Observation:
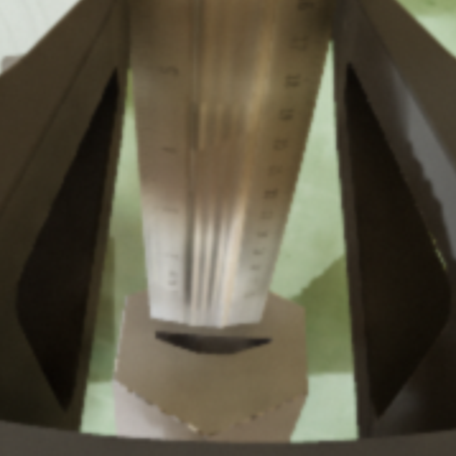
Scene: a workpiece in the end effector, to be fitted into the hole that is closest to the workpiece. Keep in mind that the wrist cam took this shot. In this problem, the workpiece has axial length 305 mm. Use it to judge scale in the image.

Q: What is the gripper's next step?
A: Tilt the workpiece's back end 12 deg away from the viewer, pivoting on its leading end. Move the workpiece 3.1 mm to the right. Then guide it straight in.

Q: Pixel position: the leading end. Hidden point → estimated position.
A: (205, 322)

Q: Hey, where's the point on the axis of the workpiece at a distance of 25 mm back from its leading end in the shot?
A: (208, 293)

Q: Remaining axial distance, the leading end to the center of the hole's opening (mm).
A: 14.7 mm

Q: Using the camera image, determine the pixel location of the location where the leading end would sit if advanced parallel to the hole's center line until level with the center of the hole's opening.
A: (202, 345)
